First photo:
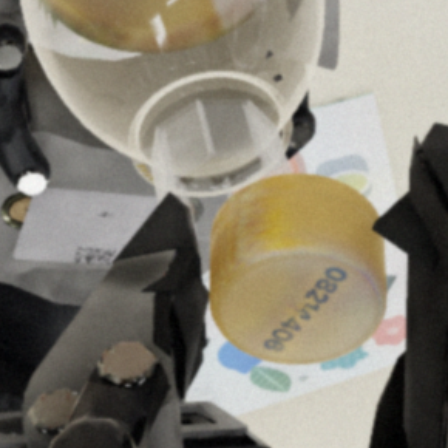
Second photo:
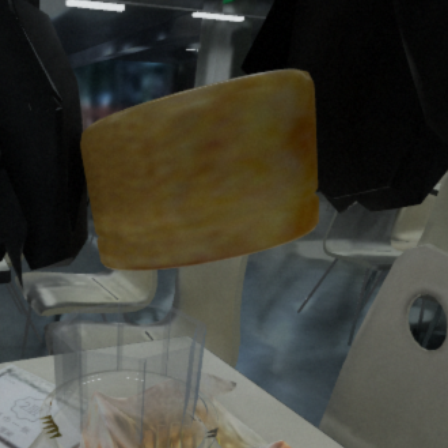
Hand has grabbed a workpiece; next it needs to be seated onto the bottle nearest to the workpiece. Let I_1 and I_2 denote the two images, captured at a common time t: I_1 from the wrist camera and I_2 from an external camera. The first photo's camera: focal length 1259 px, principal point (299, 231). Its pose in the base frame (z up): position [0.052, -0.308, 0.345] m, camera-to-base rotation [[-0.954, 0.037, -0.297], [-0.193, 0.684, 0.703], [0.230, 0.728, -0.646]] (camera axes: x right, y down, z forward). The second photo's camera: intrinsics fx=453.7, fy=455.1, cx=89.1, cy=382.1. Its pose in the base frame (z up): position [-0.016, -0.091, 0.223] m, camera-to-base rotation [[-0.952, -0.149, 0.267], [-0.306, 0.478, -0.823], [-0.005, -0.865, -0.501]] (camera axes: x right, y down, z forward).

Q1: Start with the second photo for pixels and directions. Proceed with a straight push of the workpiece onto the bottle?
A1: Not yet. Tilt the workpiece's back end 13° right and 4° closer to the camera, pivoting on its leading end. Move the workpiece 9.6 mm left and 2.0 mm closer to the camera. Then slide it straight on.
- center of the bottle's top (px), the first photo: (226, 198)
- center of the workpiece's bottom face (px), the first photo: (297, 236)
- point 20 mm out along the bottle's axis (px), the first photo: (250, 285)
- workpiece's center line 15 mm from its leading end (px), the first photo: (298, 301)
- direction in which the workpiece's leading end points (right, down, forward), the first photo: [-0.01, -0.69, 0.72]
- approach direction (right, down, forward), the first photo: [-0.23, -0.73, 0.65]
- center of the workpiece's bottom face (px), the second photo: (203, 242)
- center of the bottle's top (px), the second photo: (130, 327)
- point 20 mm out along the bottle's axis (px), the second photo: (136, 186)
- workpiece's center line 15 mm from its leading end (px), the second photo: (189, 122)
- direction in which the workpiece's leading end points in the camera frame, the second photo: [0.21, 0.89, 0.40]
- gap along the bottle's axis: 12.6 mm
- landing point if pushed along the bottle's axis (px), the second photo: (193, 326)
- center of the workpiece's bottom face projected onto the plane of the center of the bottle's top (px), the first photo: (280, 183)
